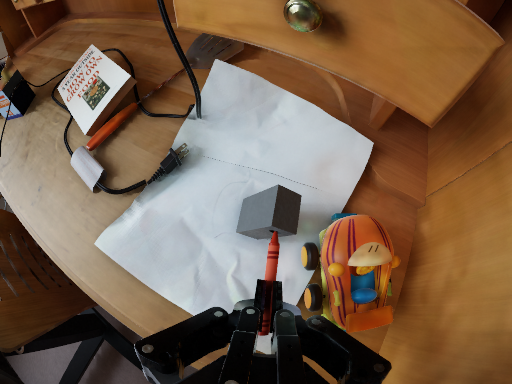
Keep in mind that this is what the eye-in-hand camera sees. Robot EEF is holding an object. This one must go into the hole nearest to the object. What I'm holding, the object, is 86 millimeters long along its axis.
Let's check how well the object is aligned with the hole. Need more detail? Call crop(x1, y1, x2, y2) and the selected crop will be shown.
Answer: crop(230, 200, 330, 300)
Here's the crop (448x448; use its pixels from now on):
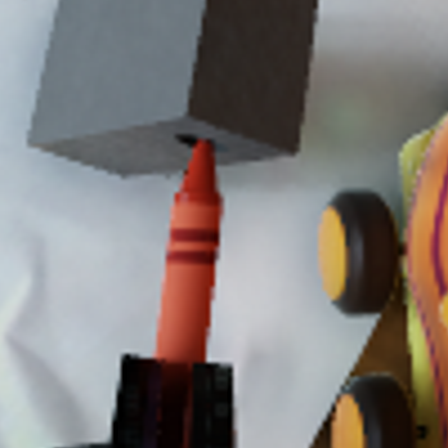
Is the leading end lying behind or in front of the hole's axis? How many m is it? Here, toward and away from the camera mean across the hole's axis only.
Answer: Unclear from this view: somewhere between 0.0200 m in front and 0.0050 m in front. I'd look again from closer, or from another side.
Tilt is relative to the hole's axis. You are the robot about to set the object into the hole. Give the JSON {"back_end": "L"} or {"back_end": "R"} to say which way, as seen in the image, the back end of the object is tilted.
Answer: {"back_end": "R"}
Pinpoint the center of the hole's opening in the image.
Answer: [202, 143]
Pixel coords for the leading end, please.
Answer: [205, 140]
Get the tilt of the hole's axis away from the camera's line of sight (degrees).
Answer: 76
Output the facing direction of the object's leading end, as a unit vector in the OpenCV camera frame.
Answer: [0.12, -0.93, 0.35]
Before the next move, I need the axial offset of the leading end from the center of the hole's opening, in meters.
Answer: 0.0013
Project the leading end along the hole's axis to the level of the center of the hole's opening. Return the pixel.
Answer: [206, 134]
